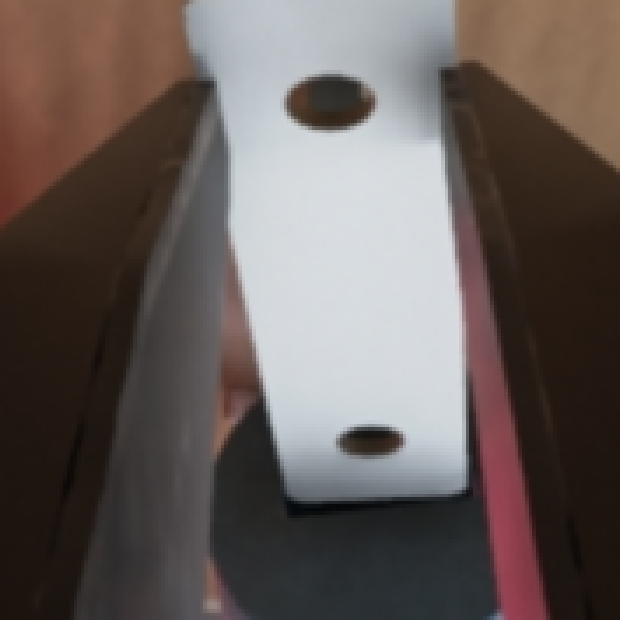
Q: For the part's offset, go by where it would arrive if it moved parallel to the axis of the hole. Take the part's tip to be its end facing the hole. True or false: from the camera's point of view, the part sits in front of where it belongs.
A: True
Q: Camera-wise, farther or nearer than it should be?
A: Nearer
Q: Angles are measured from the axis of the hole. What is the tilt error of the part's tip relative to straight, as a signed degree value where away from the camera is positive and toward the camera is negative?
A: +11°
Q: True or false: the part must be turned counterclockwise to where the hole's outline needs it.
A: True
